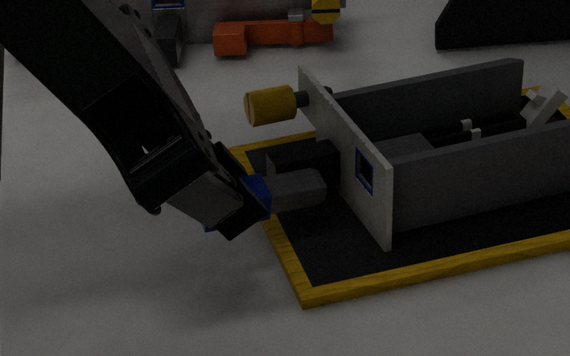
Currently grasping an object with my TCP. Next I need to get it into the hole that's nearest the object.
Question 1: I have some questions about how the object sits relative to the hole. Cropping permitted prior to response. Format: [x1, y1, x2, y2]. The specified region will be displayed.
[230, 90, 390, 250]
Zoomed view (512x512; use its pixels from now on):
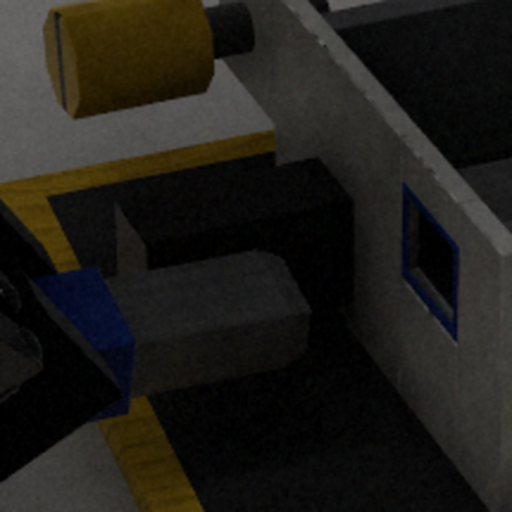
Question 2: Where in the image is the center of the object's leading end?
x=293, y=303
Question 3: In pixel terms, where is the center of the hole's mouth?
x=428, y=261
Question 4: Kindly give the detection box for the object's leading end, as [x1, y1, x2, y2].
[273, 249, 314, 358]
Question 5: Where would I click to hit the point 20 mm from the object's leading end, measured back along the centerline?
x=137, y=334
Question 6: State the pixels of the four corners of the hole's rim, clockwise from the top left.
x=406, y=198, x=451, y=251, x=450, y=325, x=406, y=270
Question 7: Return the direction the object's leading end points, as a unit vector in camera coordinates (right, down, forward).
[0.93, -0.18, 0.31]
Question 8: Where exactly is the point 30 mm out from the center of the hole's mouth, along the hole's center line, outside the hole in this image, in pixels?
x=196, y=313
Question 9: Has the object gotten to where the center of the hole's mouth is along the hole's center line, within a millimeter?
no
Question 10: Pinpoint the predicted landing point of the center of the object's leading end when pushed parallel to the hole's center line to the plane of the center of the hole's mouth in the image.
x=428, y=273
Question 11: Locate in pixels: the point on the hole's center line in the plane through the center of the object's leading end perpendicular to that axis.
x=294, y=291
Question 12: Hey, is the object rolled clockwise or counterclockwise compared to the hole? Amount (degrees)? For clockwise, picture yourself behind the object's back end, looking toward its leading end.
clockwise, 12°
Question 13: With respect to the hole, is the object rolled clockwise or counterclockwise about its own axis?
clockwise
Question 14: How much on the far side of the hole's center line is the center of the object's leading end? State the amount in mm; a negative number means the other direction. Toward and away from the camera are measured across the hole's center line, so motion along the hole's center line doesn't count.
+1
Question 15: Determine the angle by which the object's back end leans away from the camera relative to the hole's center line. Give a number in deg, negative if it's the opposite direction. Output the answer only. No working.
-1
